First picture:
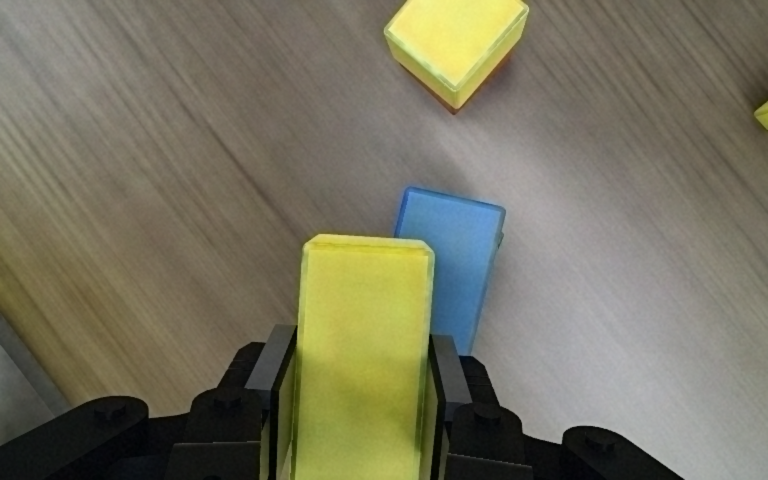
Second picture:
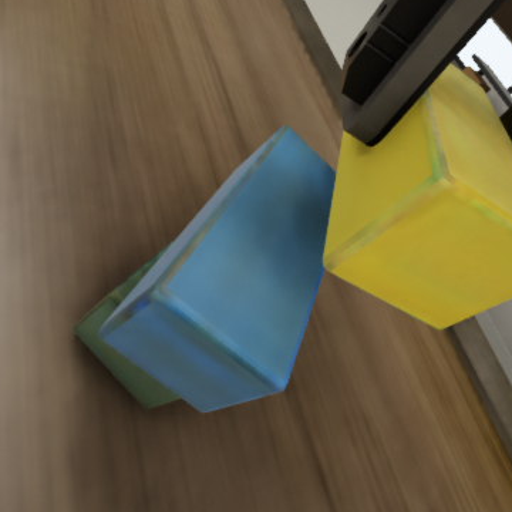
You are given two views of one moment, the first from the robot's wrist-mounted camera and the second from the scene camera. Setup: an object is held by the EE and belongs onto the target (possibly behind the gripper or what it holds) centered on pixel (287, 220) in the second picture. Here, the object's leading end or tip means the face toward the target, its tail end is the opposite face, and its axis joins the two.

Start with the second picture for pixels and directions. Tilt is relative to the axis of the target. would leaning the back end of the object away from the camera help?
yes
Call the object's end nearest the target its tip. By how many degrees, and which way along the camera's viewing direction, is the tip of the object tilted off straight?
4° away from the camera
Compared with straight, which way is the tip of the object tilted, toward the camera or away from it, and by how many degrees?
Away from the camera, 4°
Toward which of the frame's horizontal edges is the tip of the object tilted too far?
Toward the bottom edge
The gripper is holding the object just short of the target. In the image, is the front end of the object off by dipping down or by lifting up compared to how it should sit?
down
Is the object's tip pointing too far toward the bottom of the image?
Yes
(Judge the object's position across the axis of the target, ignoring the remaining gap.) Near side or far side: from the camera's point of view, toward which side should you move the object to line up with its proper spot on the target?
Near side
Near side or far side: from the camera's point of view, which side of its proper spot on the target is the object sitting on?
Far side
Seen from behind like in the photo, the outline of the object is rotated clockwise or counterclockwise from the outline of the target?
counterclockwise
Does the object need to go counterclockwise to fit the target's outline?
No
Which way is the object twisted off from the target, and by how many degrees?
Counterclockwise, 9°
